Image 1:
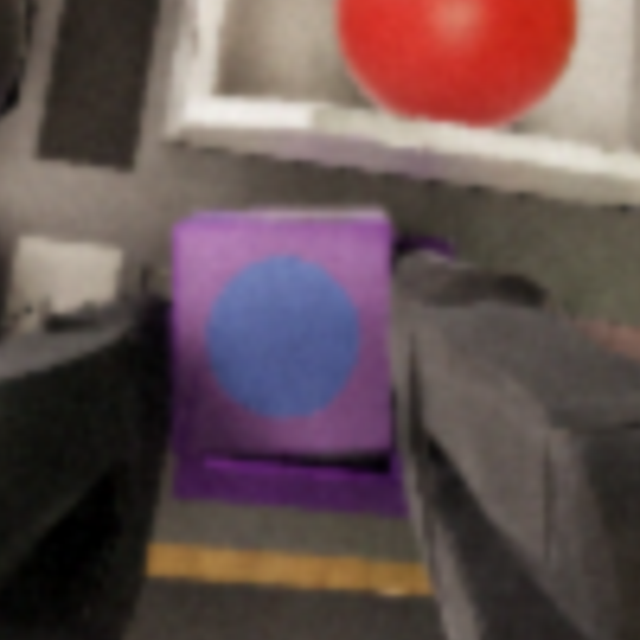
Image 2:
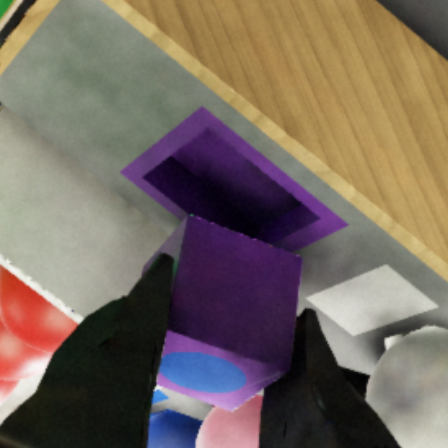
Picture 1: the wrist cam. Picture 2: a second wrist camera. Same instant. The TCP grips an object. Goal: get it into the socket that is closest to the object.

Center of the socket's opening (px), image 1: x=321, y=362
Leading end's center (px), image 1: x=290, y=308
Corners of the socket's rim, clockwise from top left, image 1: x=235, y=240, x=431, y=269, x=409, y=487, x=201, y=464
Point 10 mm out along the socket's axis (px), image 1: x=344, y=369
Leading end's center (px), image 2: x=220, y=260
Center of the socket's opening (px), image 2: x=227, y=197
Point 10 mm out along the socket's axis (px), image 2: x=203, y=238
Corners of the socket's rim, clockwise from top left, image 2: x=141, y=175, x=209, y=126, x=322, y=220, x=243, y=258
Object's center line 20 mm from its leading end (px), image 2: x=203, y=362
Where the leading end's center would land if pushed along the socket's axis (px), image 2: x=238, y=228
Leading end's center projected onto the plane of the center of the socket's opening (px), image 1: x=275, y=306

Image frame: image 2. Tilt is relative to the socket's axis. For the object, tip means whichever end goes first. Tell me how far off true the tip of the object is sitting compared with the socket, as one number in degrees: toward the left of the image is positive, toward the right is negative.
16°

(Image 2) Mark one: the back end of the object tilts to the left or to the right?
right

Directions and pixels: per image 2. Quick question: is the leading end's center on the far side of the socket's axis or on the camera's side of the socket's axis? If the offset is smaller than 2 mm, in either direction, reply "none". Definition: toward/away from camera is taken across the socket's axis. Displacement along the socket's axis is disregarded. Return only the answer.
Far side

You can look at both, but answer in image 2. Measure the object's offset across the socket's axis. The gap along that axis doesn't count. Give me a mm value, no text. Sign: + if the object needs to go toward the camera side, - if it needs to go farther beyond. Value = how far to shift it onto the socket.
7

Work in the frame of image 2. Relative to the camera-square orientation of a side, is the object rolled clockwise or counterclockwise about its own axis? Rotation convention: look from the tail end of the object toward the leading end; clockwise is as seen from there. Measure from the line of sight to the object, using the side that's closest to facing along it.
Clockwise

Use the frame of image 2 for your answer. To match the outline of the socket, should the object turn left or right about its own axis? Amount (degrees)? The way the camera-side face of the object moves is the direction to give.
Right, 9 deg
